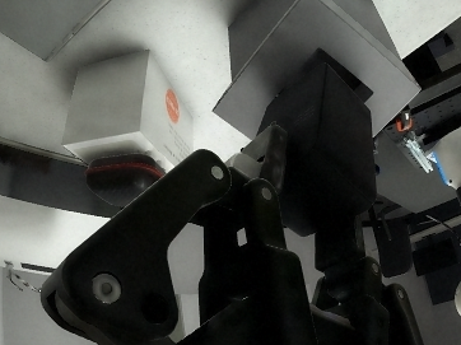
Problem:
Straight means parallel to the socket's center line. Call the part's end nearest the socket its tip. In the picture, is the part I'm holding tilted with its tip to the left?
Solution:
No
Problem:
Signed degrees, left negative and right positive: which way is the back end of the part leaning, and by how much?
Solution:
-3°
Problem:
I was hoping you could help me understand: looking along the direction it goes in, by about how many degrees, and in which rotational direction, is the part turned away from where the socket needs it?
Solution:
9° clockwise
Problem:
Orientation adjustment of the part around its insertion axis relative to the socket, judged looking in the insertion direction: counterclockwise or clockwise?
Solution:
counterclockwise
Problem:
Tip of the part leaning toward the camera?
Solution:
Yes
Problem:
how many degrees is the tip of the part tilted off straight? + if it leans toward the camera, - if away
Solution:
+9°
